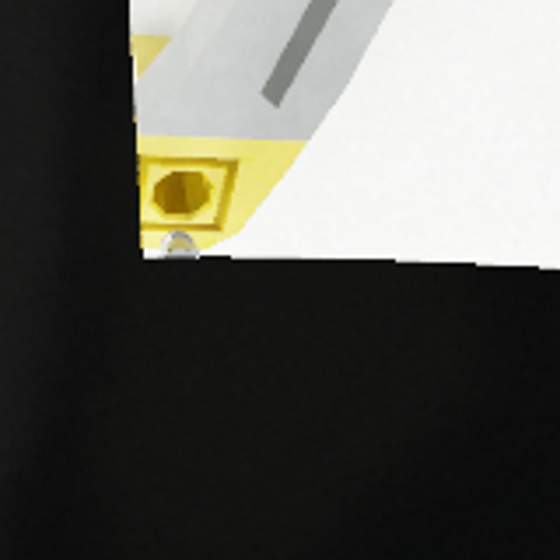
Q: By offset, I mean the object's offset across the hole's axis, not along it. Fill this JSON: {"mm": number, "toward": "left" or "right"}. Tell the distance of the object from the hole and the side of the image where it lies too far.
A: {"mm": 2.4, "toward": "left"}
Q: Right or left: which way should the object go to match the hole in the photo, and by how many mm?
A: Right, 2.4 mm
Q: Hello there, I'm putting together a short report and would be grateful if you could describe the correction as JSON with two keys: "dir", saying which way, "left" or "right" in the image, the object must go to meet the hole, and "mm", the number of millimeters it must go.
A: {"dir": "right", "mm": 2.4}
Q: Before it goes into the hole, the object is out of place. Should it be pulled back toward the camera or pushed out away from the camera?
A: Pulled back
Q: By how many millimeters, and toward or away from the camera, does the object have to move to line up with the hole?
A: 4.7 mm toward the camera.
